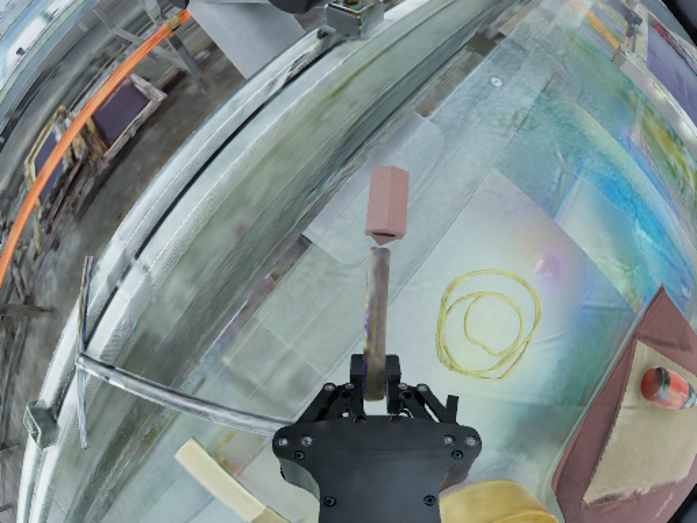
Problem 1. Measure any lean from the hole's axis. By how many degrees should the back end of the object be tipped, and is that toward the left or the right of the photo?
4°, toward the left.
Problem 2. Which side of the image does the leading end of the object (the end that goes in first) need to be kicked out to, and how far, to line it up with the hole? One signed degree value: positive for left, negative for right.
-4°
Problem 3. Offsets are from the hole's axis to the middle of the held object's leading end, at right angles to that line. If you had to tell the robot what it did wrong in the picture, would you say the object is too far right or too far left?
I'd say it's too far left.
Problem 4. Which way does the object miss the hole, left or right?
left
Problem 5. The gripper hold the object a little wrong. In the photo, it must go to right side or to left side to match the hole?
Right side
